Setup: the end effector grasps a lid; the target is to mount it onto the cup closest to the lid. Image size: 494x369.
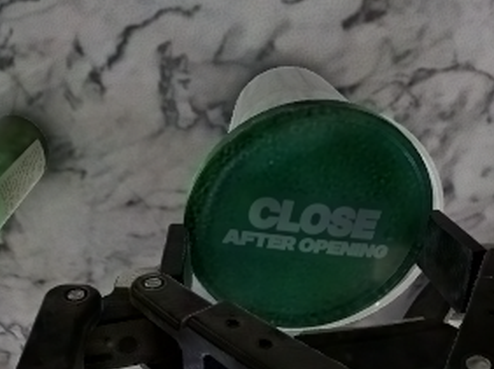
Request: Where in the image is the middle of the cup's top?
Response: (318, 236)
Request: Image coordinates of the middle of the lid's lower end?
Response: (310, 222)
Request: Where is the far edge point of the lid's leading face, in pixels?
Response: (333, 311)
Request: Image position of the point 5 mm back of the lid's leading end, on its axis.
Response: (313, 229)
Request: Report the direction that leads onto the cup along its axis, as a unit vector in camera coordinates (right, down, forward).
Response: [0.06, -0.36, 0.93]
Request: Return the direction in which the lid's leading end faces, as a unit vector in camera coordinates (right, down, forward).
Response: [0.01, -0.32, 0.95]
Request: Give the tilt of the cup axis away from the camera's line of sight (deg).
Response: 35
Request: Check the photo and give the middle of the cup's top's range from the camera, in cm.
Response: 17.1 cm
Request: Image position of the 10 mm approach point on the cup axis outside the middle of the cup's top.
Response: (323, 252)
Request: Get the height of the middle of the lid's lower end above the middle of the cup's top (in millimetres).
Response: 3.4
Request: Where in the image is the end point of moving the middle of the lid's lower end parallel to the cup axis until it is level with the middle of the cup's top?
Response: (309, 216)
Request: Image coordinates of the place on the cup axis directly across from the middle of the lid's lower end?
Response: (320, 242)
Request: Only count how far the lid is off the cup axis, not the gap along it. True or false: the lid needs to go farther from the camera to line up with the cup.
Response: True
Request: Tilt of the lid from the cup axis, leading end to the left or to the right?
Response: left
